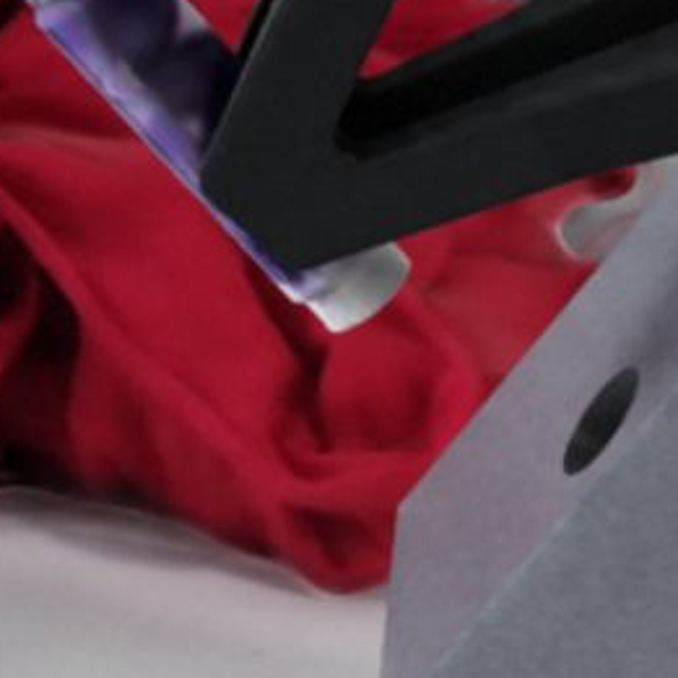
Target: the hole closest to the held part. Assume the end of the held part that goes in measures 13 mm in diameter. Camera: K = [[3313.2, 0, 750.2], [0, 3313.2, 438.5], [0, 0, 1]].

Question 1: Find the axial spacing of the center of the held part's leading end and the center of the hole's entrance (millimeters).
29.3
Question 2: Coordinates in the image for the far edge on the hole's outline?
(585, 410)
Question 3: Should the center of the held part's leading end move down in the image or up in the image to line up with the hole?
Up
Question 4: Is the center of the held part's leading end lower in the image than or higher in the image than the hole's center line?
Lower
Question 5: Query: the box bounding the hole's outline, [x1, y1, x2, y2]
[563, 366, 639, 475]
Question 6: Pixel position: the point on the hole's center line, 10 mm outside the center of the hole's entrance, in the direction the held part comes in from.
(527, 373)
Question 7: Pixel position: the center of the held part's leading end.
(370, 295)
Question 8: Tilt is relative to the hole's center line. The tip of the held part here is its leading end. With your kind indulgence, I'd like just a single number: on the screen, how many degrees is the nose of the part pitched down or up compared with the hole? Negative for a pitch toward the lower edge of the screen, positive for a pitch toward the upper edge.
-14°
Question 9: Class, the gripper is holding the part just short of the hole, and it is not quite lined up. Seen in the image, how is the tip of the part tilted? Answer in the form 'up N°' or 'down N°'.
down 14°
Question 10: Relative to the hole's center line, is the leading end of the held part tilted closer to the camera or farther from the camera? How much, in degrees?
7° farther
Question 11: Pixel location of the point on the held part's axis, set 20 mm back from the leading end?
(247, 160)
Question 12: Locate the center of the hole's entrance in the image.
(600, 420)
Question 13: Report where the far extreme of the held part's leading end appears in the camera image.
(356, 284)
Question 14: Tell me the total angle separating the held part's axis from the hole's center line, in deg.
16
